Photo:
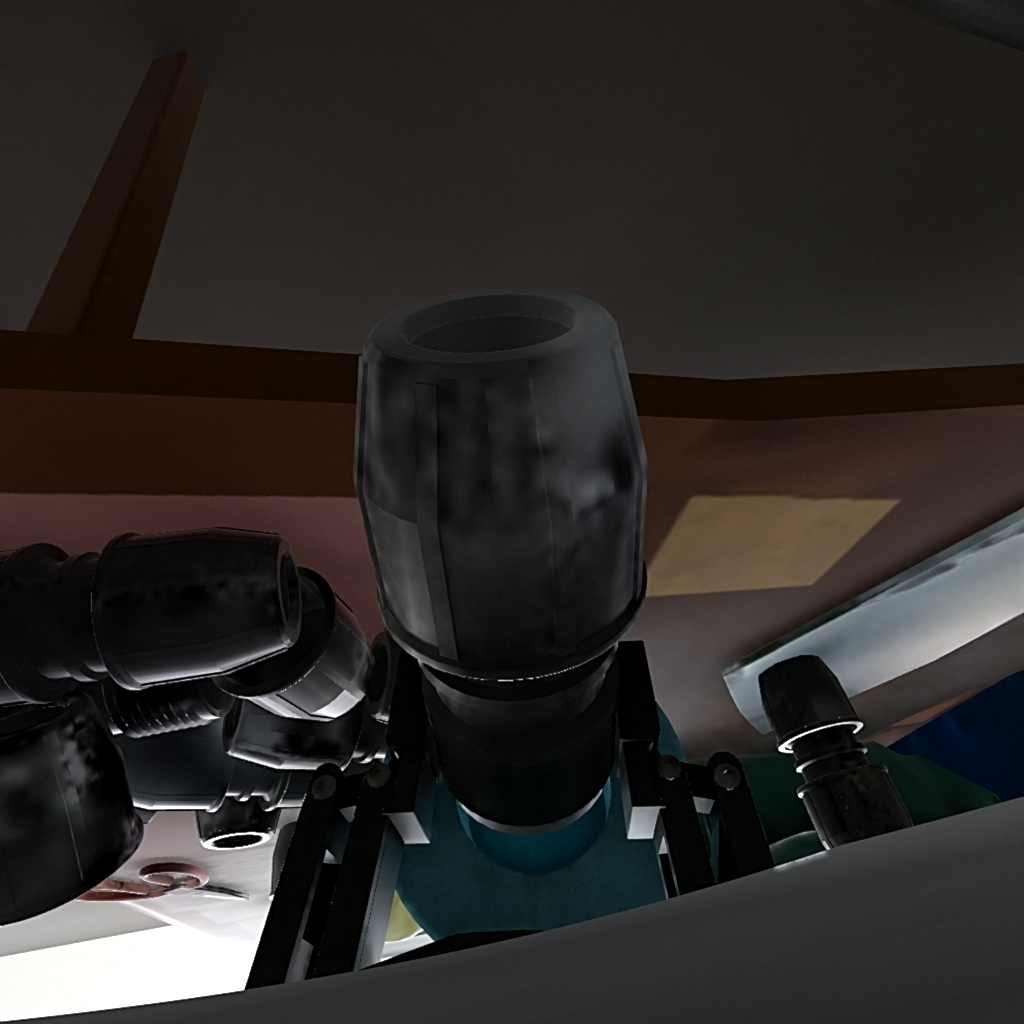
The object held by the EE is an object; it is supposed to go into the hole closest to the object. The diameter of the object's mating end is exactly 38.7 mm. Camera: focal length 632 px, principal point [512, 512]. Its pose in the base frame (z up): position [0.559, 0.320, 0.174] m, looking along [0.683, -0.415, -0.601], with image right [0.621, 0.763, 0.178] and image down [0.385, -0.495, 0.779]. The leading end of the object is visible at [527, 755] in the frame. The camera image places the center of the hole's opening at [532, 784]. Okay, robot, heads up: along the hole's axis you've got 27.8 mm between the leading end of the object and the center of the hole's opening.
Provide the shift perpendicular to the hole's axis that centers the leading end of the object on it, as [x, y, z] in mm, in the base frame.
[0.0, 0.1, -0.6]
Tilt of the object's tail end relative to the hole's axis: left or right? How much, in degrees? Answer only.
Left, 0.1 deg
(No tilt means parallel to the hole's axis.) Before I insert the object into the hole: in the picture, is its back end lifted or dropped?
Lifted
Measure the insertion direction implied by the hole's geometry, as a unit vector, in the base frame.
[0.82, -0.57, 0.00]
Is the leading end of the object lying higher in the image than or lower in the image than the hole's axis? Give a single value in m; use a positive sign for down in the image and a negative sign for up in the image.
0.0006
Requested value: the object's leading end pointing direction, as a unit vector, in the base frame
[0.74, -0.59, 0.32]
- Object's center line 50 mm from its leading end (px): [511, 583]
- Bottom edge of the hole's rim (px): [534, 873]
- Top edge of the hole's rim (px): [531, 708]
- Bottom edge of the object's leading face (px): [526, 835]
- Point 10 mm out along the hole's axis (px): [530, 774]
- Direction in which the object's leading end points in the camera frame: [0.07, 0.83, 0.56]
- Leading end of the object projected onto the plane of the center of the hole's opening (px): [532, 787]
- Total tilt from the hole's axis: 19.0 deg
